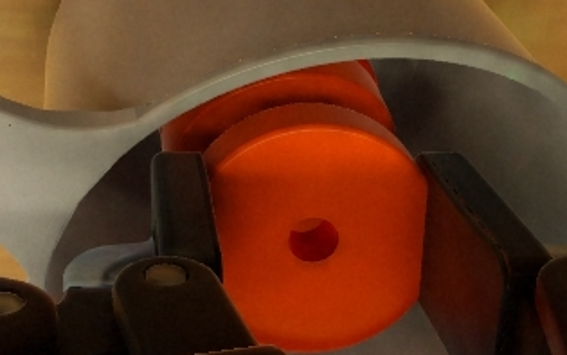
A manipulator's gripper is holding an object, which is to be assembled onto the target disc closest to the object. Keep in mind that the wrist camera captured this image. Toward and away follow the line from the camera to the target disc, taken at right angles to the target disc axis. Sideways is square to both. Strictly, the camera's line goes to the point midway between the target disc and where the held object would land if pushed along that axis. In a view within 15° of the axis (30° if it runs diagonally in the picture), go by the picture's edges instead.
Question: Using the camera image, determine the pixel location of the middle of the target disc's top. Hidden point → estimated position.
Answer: (283, 166)
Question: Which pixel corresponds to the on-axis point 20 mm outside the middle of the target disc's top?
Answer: (315, 258)
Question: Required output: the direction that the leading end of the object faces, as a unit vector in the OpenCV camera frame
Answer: [0.04, -0.32, 0.95]
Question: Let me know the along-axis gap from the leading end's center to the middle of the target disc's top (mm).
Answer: 11 mm
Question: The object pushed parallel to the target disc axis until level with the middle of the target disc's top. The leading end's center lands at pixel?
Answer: (284, 166)
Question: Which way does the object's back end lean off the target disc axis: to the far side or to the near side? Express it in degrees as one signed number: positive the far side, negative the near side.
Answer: -20.0
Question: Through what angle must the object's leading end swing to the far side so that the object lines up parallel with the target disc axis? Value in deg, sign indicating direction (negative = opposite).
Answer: -20.0
